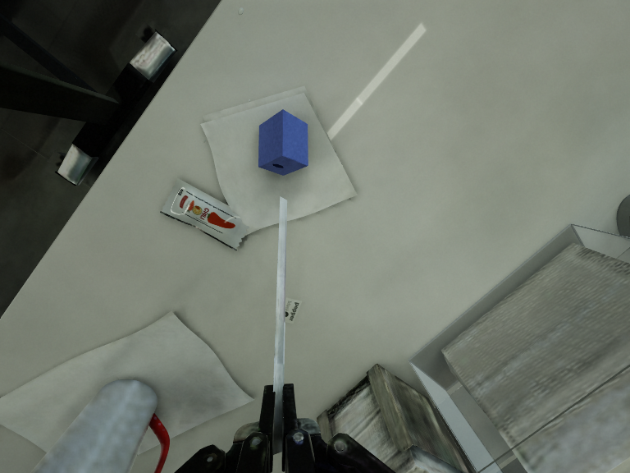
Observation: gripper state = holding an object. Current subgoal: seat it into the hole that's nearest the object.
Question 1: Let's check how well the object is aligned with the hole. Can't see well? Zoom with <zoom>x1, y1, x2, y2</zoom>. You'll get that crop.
<zoom>230, 150, 330, 250</zoom>
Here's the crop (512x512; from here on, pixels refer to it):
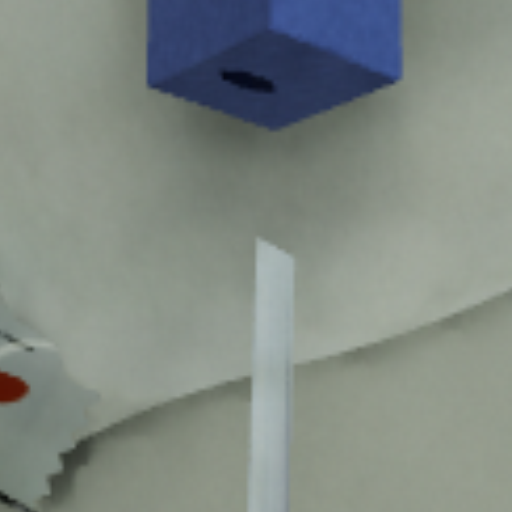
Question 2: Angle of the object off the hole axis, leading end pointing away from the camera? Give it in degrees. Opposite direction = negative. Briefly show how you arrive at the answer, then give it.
If it were straight, the object would be seen about 74° from end-on
It's seen about 53° from end-on
Its rear end leans 74 - 53 = 21° towards the camera, so its leading end points away from the camera
Answer: 21
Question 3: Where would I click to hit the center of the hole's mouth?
(247, 81)
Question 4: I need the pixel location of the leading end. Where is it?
(275, 248)
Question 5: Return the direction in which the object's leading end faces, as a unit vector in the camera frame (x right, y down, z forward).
[-0.04, -0.88, 0.47]
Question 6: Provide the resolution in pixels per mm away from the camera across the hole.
2.3
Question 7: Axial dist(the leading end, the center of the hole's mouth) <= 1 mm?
no
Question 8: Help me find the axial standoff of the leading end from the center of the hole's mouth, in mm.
30.4 mm
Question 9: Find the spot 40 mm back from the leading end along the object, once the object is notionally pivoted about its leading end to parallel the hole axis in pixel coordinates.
(275, 475)
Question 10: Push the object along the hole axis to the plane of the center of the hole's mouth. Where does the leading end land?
(276, 81)
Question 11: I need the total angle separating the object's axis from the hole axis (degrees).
21°
